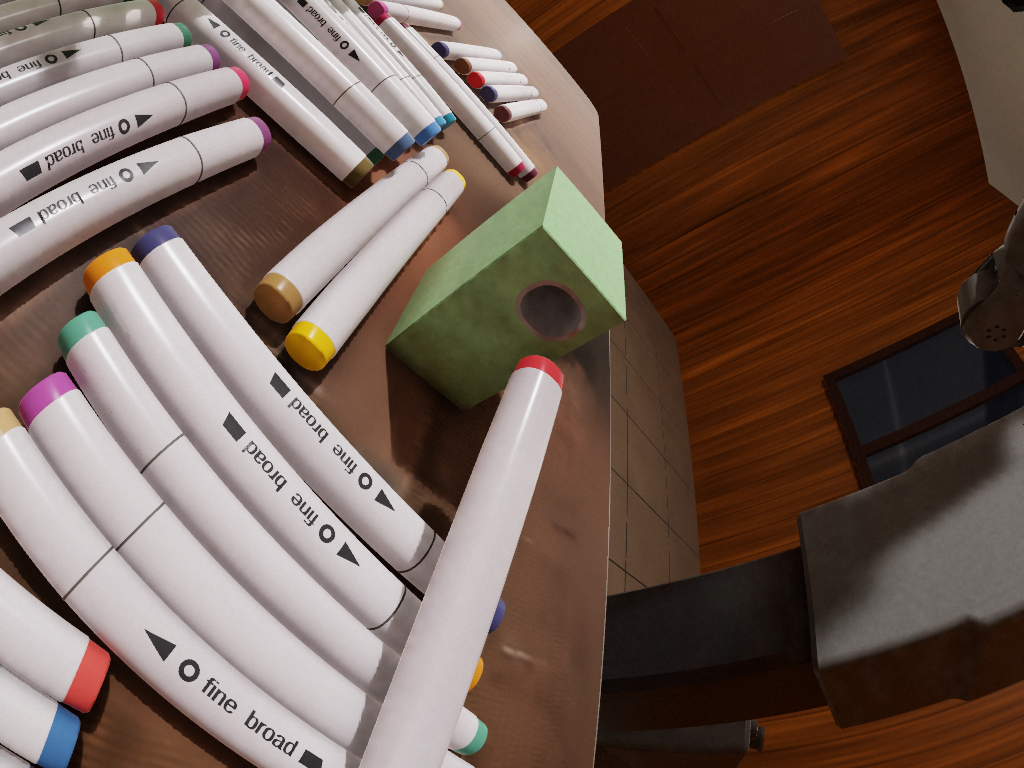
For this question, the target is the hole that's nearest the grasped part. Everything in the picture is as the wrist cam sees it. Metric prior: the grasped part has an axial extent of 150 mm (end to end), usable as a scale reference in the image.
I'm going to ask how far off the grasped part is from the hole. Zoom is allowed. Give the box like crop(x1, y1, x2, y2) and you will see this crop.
crop(340, 220, 720, 600)
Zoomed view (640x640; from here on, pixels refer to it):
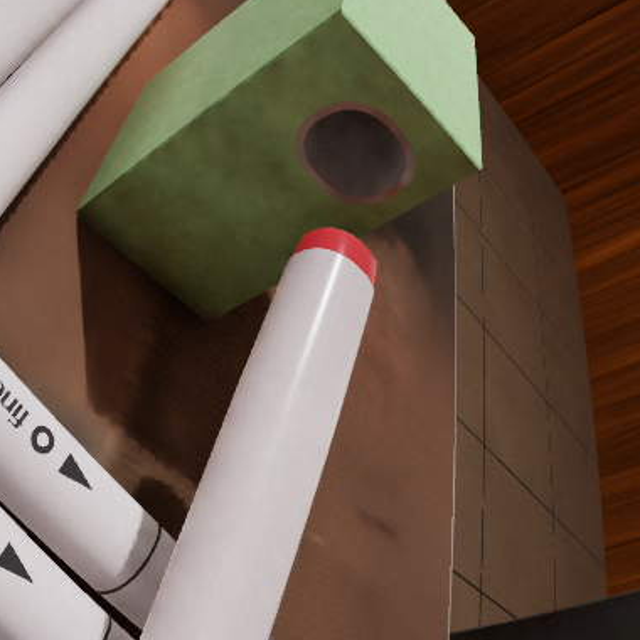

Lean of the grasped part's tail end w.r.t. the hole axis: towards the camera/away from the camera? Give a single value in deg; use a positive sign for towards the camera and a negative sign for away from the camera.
-10

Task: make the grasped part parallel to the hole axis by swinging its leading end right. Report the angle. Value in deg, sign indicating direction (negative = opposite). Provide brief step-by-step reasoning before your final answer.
Leading end at [339, 253]
50 mm back along its center line: [246, 522]
If it were straight, that would be at [296, 509]
The difference has a component of 48.0 px left
At about 7.39 px/mm, that's 48.0 / 7.39 = 6.5 mm
Its tail end leans asin(6.5 / 50) = 7° that way, so its leading end points right
=> -7

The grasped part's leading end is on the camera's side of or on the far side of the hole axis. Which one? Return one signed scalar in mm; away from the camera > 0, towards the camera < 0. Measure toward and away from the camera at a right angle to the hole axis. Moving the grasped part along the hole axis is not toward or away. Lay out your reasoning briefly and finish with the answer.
Leading end at [339, 253], hole at [355, 155]
Gap along the axis ≈ 18.4 mm
Pushed straight in, it lands at [349, 188]
Its miss has a component of 33.7 px away from the camera
Scale that way ≈ 4.34 px/mm
Offset = 33.7 / 4.34 = 7.8 mm
=> 7.8

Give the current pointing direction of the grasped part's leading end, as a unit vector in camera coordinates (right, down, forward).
[0.29, -0.77, 0.57]
